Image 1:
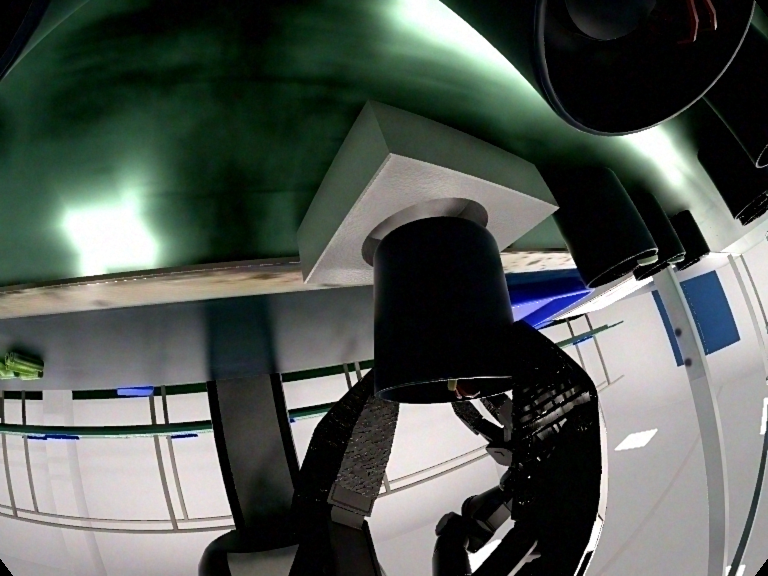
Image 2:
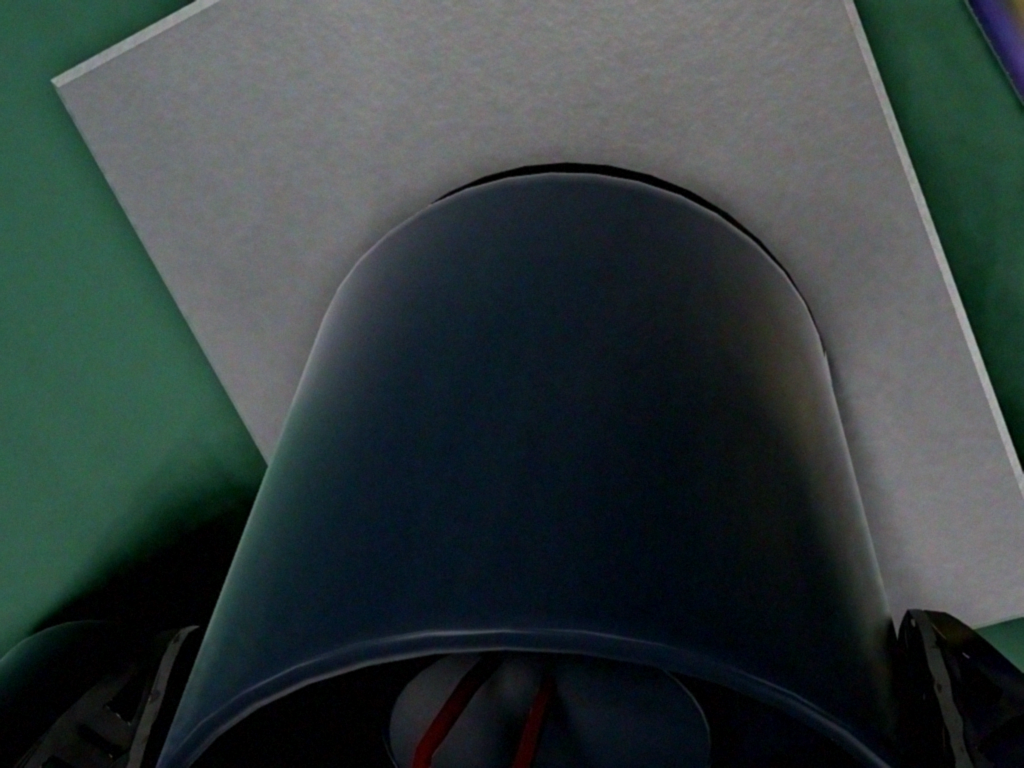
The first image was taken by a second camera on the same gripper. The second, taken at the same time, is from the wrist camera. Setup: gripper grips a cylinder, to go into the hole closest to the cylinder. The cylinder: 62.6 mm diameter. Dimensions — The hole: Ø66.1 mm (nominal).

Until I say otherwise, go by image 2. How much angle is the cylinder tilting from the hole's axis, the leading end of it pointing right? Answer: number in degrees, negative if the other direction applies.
-10

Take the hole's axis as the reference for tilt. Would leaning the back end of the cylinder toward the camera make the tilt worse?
No

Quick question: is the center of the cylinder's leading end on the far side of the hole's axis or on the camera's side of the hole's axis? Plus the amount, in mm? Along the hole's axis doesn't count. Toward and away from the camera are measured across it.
Camera's side, 5.2 mm

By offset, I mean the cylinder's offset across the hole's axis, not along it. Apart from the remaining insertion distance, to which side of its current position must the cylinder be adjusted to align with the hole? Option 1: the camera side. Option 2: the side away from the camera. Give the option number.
2

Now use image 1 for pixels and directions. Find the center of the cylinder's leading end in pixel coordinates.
(435, 254)

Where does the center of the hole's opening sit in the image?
(426, 239)

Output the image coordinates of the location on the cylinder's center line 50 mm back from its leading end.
(446, 351)

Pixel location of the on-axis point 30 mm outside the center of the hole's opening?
(445, 294)

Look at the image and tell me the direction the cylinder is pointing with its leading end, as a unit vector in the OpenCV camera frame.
[-0.02, -0.88, 0.47]

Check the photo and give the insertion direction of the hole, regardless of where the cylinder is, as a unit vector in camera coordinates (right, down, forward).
[-0.24, -0.90, 0.36]

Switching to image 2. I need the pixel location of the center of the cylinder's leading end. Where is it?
(566, 395)

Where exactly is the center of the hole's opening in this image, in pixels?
(574, 411)

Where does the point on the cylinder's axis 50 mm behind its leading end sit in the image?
(548, 717)

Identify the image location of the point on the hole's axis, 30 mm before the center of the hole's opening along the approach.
(534, 521)

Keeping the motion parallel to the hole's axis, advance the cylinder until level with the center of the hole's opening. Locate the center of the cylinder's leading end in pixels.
(574, 373)

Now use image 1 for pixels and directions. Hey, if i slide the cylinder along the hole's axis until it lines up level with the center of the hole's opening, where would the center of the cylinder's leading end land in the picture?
(431, 242)

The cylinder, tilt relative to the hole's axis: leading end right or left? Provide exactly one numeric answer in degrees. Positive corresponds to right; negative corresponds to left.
10
